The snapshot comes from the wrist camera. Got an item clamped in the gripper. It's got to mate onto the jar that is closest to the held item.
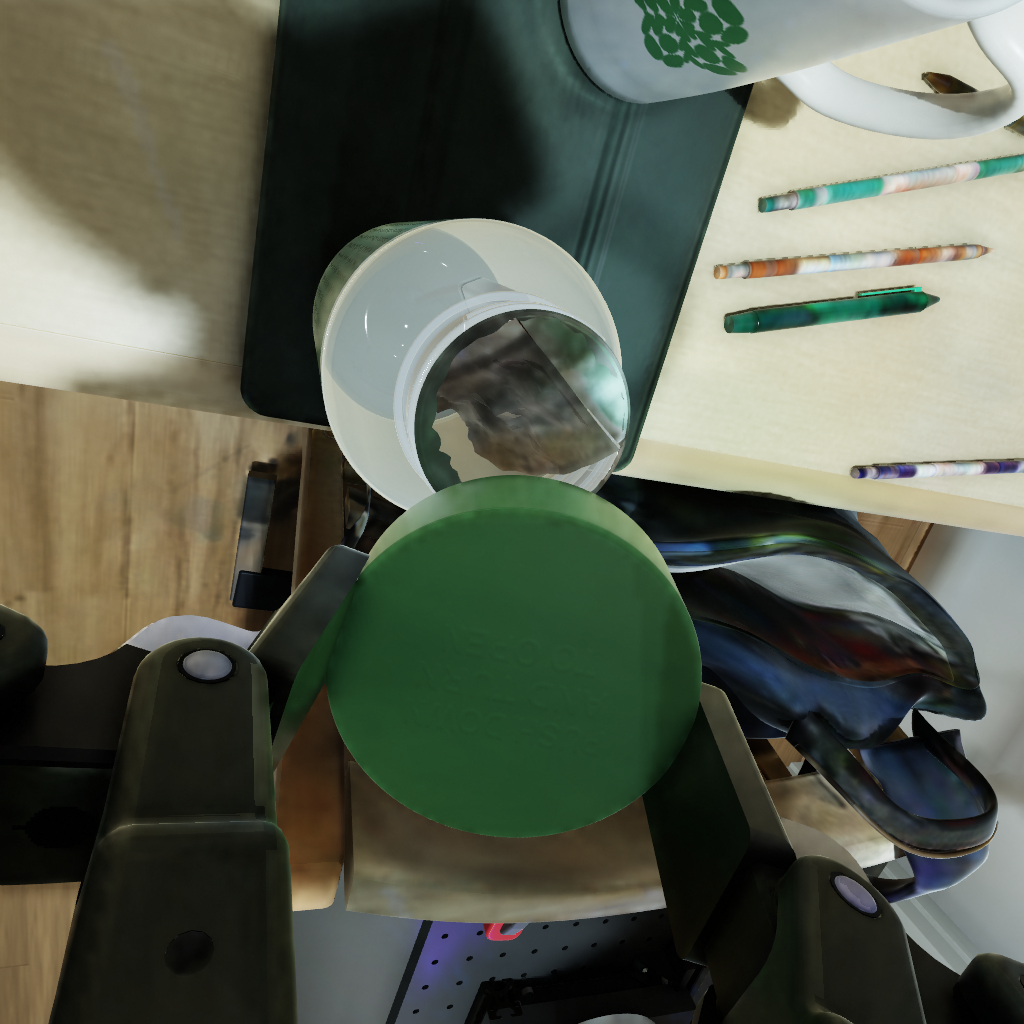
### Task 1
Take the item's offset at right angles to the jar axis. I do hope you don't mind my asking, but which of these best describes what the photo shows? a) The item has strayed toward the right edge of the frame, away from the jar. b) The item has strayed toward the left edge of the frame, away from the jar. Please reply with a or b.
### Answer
b
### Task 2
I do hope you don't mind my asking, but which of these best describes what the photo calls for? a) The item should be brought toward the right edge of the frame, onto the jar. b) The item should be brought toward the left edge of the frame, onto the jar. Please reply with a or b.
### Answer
a
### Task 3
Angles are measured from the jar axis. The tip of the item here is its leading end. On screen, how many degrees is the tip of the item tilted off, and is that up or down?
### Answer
7°, down
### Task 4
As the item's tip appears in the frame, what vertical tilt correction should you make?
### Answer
Tip tilted up
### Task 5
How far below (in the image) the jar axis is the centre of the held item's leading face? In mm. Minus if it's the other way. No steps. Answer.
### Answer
29.6
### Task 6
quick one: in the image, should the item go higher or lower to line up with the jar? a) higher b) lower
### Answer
a
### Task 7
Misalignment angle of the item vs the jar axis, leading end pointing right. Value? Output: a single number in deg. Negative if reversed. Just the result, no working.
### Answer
18
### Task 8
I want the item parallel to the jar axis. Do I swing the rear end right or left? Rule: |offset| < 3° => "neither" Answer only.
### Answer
right
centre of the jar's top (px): [529, 427]
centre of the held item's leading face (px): [514, 633]
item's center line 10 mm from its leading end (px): [513, 662]
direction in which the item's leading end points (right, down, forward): [0.02, -0.30, 0.95]
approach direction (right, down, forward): [-0.30, -0.39, 0.87]
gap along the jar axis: 29.9 mm
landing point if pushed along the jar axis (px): [475, 559]
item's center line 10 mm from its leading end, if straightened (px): [532, 666]
